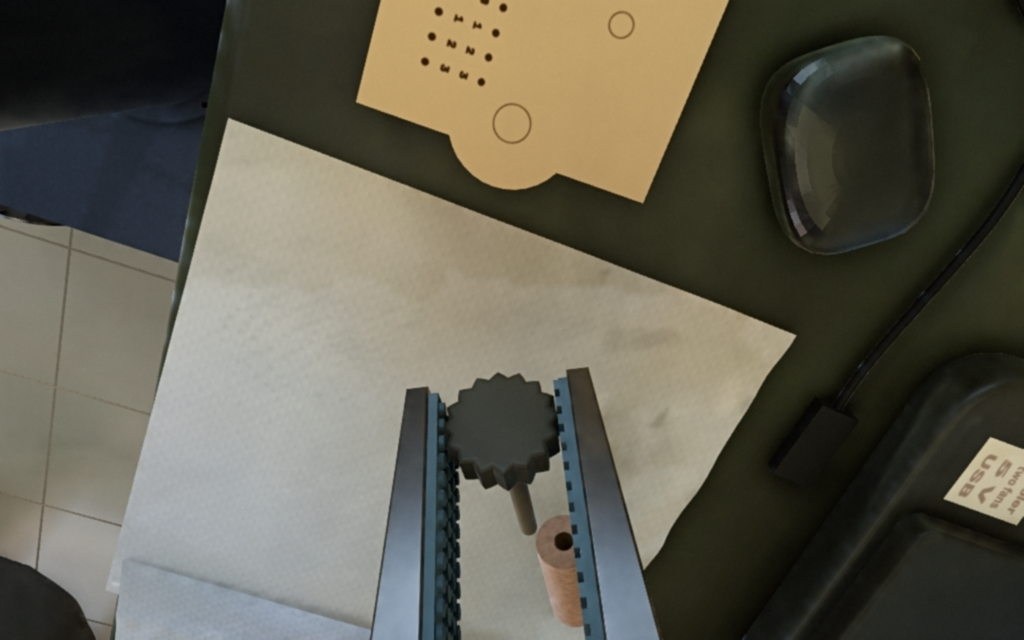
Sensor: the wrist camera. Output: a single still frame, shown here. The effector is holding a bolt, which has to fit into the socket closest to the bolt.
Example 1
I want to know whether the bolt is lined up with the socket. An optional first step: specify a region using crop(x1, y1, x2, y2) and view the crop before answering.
crop(450, 440, 630, 620)
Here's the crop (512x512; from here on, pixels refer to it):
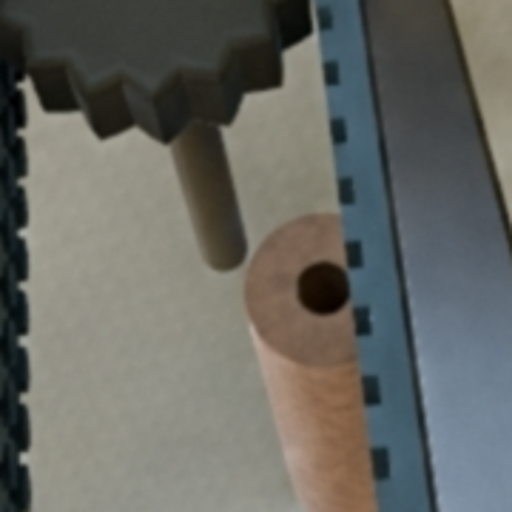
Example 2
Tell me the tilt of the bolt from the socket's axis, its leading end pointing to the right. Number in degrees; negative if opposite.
-0.3
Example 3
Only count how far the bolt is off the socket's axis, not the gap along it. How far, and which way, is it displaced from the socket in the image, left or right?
9.2 mm left
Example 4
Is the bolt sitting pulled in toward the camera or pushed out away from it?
Pulled in toward the camera, 4.2 mm.
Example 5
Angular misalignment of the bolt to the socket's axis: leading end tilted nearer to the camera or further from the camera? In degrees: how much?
Further, 2.6 degrees
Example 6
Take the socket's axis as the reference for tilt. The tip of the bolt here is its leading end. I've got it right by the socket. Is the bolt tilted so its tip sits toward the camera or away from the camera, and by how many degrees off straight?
Tip away from the camera, 2.6°
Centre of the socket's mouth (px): [323, 288]
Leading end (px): [224, 249]
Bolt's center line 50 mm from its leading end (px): [160, 6]
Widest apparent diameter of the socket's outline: 54 px
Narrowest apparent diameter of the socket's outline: 52 px
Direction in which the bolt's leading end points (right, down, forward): [0.12, 0.62, 0.78]
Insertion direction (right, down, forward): [0.13, 0.65, 0.75]
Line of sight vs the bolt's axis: 21.9 degrees
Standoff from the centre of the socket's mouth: 24.4 mm
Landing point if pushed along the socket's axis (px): [250, 344]
